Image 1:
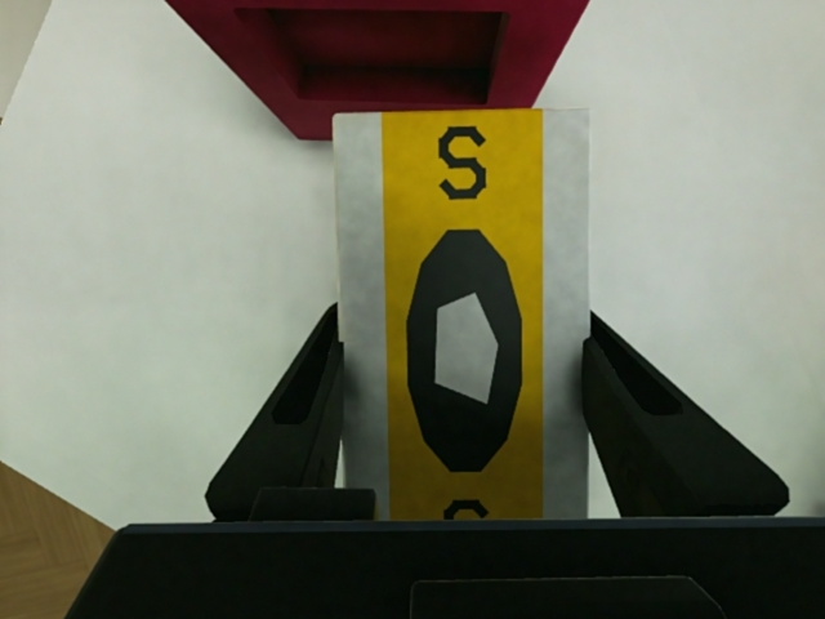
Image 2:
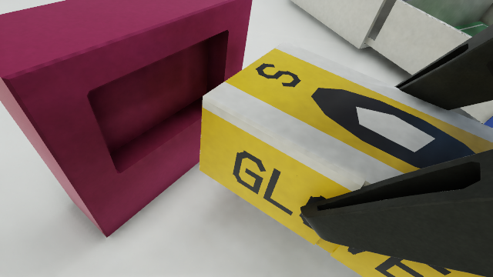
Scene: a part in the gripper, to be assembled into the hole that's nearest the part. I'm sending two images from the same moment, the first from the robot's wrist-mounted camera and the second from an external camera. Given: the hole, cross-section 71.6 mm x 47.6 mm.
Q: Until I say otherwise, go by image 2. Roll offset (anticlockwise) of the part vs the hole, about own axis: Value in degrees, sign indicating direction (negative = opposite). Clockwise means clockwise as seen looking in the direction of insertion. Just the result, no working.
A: -3

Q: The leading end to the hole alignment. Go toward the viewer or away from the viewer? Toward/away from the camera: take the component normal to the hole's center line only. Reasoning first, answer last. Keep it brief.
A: Image 2: leading end at (243,101), hole at (175,99)
Image 1: leading end at (453,142), hole at (381,65)
Let g be the gap along the axis, d the offset away from image 2's camera, and s the offset downward in image 2
s ≈ -17.2 mm
In image 2 it looks 27.0 mm out along the axis: 0.81 g + 0.59 d + 0.05 s = 27.0
In image 1 it looks 24.0 mm across the axis (right is positive): 0.79 d - 0.62 s = 24.0
Solving: g = 22.1 mm, d = 16.9 mm
So: Toward

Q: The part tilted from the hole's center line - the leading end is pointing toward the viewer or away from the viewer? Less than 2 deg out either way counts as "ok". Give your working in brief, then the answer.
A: If it were straight, the part would be seen about 66° from end-on
It's seen about 69° from end-on
Its back end leans 69 - 66 = 3° away from the viewer, so its leading end points toward the viewer
So: Toward

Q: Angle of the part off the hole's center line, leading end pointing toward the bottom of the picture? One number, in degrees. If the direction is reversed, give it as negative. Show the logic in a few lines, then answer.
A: Leading end at (243,101)
50 mm back along its center line: (336,150)
If it were straight, that would be at (332,156)
The difference has a component of 8.0 px toward the top of the picture
At about 2.28 px/mm, that's 8.0 / 2.28 = 3.5 mm
Its back end leans asin(3.5 / 50) = 4° that way, so its leading end points toward the bottom of the picture
So: +4
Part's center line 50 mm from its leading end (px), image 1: (455,298)
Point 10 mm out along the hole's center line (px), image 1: (380,98)
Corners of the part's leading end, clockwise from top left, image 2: (200,94), (284,39), (266,105), (197,170)
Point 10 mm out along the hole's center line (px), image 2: (190,110)
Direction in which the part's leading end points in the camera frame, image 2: [-0.83, -0.47, 0.29]
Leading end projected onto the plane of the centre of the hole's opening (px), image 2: (210,81)
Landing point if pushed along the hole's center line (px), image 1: (458,69)
